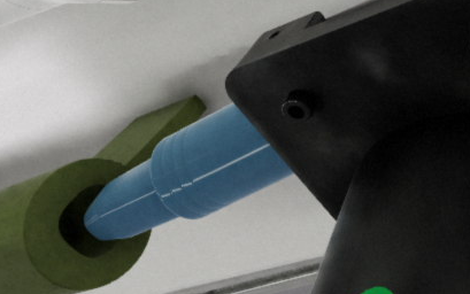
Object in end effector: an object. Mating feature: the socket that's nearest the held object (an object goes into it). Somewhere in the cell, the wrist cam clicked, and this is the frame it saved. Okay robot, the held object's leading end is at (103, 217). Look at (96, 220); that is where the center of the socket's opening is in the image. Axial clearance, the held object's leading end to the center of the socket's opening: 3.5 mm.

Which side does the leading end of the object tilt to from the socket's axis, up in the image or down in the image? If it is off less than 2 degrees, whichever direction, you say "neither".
Down
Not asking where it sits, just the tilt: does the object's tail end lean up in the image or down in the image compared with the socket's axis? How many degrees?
Up, 7.7 degrees
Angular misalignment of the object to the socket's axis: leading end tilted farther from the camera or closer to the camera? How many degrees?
Closer, 11.1 degrees
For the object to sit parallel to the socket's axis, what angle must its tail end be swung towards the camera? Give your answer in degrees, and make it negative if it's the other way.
11.1
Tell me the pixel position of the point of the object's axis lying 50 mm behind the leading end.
(217, 161)
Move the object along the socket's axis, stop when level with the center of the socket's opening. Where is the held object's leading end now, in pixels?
(96, 219)
